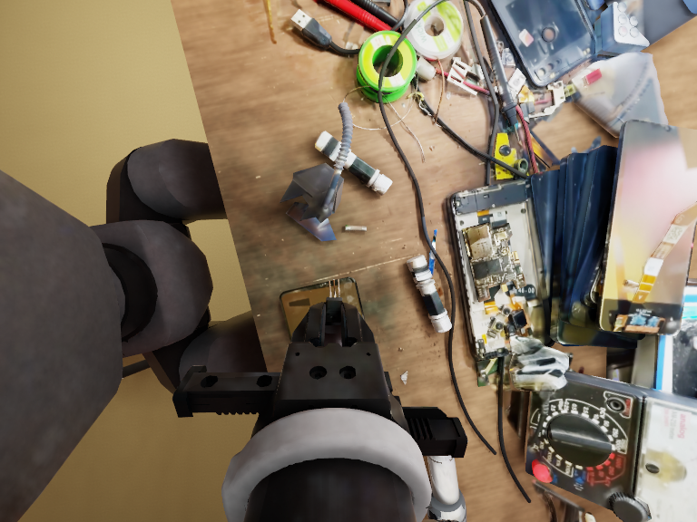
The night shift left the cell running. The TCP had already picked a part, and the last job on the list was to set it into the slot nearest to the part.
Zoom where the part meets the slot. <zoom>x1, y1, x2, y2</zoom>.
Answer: <zoom>270, 250, 370, 350</zoom>
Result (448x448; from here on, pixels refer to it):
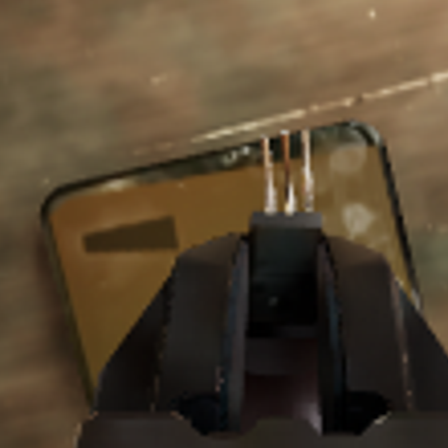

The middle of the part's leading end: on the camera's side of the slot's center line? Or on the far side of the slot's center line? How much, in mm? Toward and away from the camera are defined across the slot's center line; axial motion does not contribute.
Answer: far side, 1.6 mm

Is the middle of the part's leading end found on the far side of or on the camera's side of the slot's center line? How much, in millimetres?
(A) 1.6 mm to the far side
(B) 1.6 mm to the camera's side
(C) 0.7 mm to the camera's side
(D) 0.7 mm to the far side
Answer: A

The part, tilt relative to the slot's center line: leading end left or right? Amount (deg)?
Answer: left, 1°

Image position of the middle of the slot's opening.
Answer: (278, 328)

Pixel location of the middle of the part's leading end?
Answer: (278, 316)

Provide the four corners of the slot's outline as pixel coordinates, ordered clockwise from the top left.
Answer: (238, 318), (319, 318), (320, 338), (237, 338)

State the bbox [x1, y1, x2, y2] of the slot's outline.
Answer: [237, 318, 320, 338]

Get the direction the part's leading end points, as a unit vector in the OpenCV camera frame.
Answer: [-0.05, 0.93, 0.35]

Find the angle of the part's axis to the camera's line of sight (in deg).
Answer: 57°

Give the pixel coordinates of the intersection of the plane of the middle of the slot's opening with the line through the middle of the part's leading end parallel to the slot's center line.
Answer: (278, 322)

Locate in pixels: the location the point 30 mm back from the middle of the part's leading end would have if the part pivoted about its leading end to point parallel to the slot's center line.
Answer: (279, 145)

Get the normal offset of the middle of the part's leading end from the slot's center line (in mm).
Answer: 1.6 mm
